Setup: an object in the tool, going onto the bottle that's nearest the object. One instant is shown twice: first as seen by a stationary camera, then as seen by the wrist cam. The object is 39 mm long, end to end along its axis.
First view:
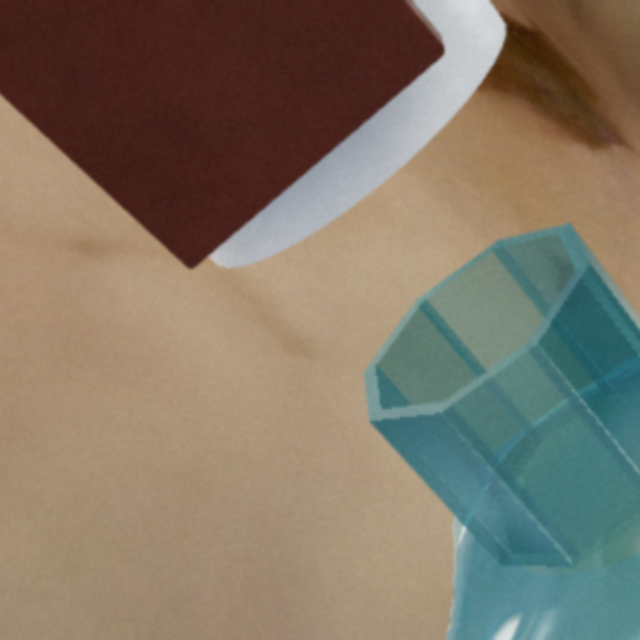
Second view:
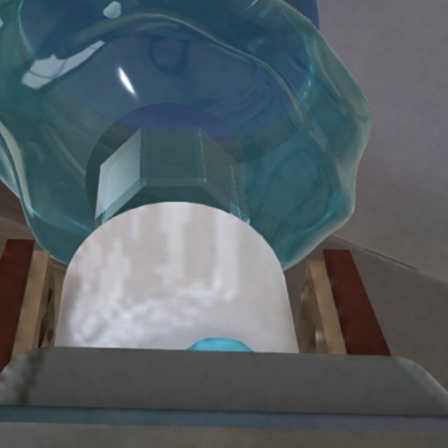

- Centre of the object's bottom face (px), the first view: (353, 137)
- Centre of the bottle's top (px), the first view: (471, 320)
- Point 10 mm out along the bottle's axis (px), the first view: (403, 237)
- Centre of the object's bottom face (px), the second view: (174, 301)
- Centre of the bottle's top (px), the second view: (172, 247)
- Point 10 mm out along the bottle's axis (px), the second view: (173, 280)
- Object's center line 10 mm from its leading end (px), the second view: (175, 343)
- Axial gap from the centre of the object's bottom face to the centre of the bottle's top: 19.4 mm
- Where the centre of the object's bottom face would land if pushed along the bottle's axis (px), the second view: (172, 235)
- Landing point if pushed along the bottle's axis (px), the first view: (490, 306)
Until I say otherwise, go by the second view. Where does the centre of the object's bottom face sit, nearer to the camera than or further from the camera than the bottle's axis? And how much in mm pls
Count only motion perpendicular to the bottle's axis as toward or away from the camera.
Nearer, 2.1 mm
